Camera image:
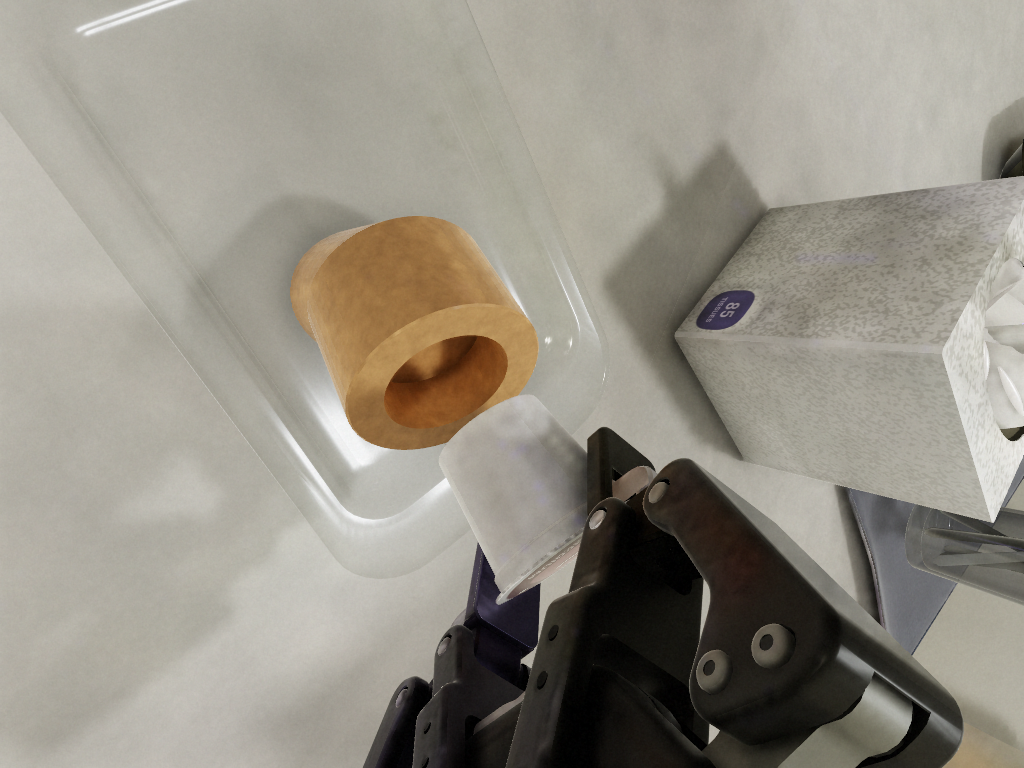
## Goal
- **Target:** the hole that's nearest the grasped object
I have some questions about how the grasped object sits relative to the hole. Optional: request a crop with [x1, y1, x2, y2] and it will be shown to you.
[320, 310, 630, 620]
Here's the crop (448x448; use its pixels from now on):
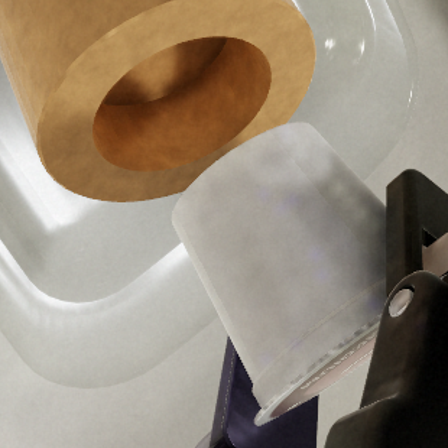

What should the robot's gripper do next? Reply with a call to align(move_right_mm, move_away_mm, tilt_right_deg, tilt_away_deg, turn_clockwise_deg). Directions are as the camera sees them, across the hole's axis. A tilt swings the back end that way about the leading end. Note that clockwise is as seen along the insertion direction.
align(-4.1, -8.3, -6, -12, 0)
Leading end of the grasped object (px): (244, 175)
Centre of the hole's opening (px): (185, 107)
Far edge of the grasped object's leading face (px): (253, 199)
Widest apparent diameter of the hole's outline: 192 px
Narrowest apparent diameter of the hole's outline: 114 px
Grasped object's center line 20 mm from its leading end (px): (296, 252)
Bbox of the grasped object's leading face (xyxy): [170, 120, 313, 228]
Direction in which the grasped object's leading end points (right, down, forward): [-0.55, -0.76, 0.35]
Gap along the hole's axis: 17.1 mm
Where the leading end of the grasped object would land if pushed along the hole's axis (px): (212, 118)
